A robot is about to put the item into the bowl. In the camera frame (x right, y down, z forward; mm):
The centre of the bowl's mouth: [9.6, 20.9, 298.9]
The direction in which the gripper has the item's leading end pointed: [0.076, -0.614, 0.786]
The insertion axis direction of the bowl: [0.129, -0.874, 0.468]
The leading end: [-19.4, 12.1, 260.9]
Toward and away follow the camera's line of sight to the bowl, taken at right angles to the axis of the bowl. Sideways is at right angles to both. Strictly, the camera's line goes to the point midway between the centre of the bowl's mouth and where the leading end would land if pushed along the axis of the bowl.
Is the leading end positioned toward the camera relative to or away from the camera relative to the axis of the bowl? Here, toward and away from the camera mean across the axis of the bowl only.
toward
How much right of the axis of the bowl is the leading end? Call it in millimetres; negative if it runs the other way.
-30
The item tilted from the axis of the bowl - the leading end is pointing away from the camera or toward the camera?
away
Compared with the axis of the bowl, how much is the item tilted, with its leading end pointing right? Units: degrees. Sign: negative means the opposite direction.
-1
